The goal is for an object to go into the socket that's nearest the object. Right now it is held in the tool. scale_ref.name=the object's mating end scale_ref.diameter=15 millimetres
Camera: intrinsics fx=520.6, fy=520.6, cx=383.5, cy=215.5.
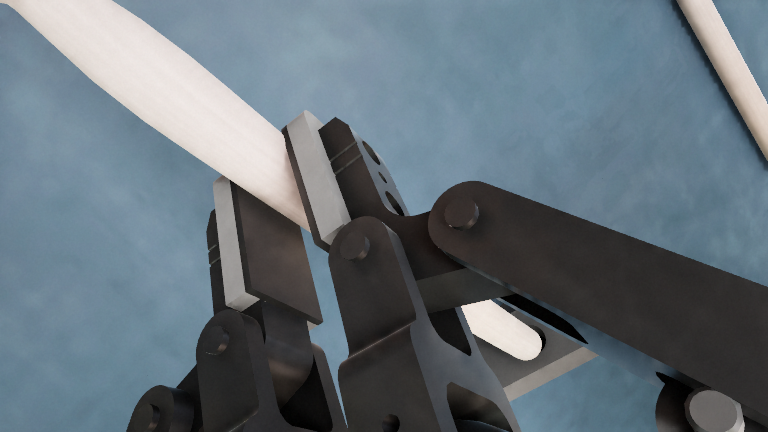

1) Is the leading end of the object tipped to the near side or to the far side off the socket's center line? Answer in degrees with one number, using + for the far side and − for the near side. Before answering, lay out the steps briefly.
Leading end at (527, 345)
50 mm back along its center line: (484, 314)
If it were straight, that would be at (497, 295)
The difference has a component of 9.7 px to the near side
At about 2.25 px/mm, that's 9.7 / 2.25 = 4.3 mm
Its back end leans asin(4.3 / 50) = 5° that way, so its leading end points to the far side
Final answer: 5
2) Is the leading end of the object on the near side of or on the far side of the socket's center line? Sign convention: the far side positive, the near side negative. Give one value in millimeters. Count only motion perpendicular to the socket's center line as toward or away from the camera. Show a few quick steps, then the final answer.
Leading end at (527, 345), socket at (528, 340)
Gap along the axis ≈ 2.5 mm
Pushed straight in, it lands at (528, 347)
Its miss has a component of 6.5 px to the near side
Scale that way ≈ 2.04 px/mm
Offset = 6.5 / 2.04 = 3.2 mm
Final answer: -3.2
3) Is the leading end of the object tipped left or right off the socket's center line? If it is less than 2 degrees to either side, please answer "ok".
right
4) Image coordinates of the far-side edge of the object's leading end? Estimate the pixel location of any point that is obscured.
(520, 332)
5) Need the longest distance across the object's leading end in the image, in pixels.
30 px
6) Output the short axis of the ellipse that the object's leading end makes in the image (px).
29 px
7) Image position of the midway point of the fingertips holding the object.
(292, 185)
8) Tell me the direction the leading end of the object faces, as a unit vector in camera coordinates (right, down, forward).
[0.54, 0.42, 0.73]
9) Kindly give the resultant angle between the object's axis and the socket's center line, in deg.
11 degrees
